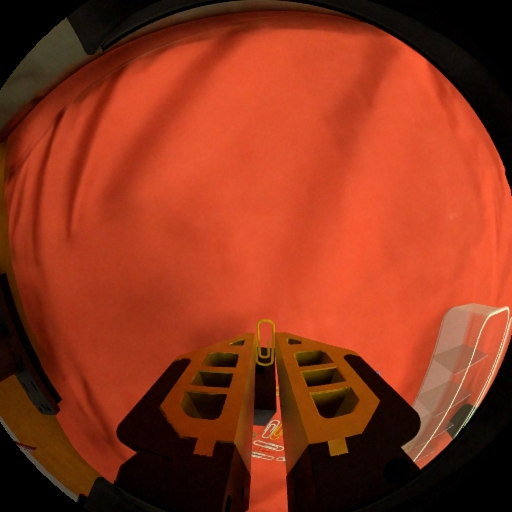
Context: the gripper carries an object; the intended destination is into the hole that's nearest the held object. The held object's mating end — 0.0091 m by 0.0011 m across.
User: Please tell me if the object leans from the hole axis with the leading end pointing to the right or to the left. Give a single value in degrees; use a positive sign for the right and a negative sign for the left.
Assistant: 11.7
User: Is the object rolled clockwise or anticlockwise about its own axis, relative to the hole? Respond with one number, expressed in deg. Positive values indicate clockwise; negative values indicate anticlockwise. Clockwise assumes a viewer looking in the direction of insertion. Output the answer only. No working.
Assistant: 3.9
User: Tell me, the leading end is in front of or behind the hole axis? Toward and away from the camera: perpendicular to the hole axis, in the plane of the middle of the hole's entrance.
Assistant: behind
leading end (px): [264, 365]
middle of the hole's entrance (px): [251, 368]
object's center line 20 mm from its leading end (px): [263, 342]
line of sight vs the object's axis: 32.3°
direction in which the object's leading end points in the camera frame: [0.05, 0.88, 0.47]
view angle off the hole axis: 32.2°
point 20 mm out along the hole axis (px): [257, 346]
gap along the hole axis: 4 mm
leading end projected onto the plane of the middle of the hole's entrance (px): [263, 368]
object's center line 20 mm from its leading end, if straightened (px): [273, 342]
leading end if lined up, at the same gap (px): [252, 365]
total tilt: 12.1°
